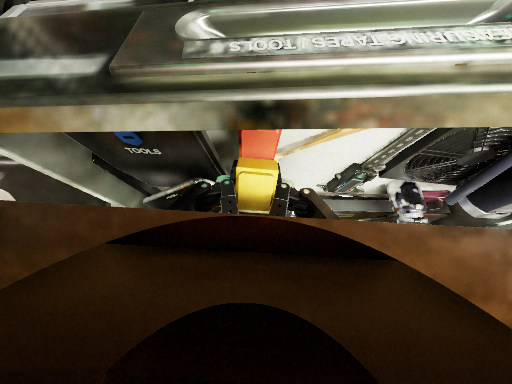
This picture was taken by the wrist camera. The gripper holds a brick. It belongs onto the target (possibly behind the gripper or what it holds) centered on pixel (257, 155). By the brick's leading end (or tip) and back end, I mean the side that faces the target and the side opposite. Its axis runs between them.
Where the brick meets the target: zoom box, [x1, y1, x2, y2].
[180, 110, 340, 270]
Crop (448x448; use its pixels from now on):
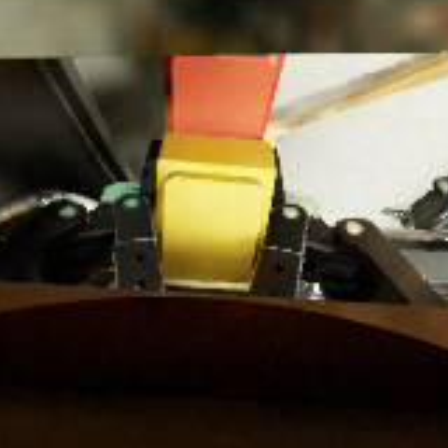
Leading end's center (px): (209, 225)
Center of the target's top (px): (216, 126)
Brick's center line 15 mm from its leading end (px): (207, 252)
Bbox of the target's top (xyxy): [169, 50, 279, 179]
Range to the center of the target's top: 15.8 cm
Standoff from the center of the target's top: 20.1 mm
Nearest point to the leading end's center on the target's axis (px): (211, 185)
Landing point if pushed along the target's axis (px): (213, 173)
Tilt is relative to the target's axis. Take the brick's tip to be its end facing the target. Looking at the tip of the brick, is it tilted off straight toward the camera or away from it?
Away
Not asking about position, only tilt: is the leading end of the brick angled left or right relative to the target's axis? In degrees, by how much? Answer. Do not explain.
0 degrees
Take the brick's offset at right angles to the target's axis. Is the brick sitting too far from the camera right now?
Yes
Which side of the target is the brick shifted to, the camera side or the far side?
The far side, 27.3 mm.
